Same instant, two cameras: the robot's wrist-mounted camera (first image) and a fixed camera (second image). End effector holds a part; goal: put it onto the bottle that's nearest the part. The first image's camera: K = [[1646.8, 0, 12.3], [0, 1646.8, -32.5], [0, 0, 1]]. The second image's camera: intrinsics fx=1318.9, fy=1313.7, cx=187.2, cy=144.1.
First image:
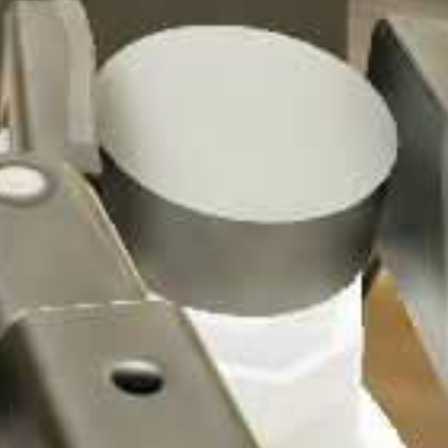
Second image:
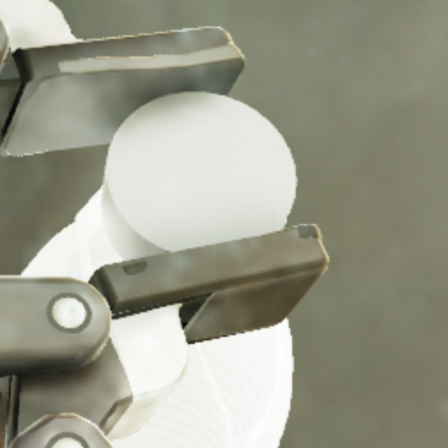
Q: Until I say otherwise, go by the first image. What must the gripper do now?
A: Tilt the part's top 4° towards the camera, pivoting on its lower end. Shift the part 2.8 mm right and 7.1 mm towards the camera. Then push it straight on.
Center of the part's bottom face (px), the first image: x=225, y=208
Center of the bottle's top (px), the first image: x=242, y=282
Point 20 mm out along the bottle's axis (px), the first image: x=268, y=134
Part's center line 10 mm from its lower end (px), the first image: x=239, y=131
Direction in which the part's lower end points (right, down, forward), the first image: [-0.06, 0.83, 0.56]
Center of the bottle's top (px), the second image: x=149, y=233
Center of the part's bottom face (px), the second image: x=192, y=208
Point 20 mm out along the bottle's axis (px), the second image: x=153, y=172
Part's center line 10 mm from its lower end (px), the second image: x=200, y=178
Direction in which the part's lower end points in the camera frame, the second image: [-0.13, 0.51, 0.85]
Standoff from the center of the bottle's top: 2.4 mm
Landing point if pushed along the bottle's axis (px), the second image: x=191, y=215
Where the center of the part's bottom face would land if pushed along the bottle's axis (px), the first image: x=223, y=225
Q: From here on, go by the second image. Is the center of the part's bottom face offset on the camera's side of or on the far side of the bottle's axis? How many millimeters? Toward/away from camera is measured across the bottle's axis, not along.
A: Far side, 4.0 mm
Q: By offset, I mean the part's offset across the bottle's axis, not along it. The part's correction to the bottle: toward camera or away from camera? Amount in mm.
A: Toward camera, 4.0 mm.
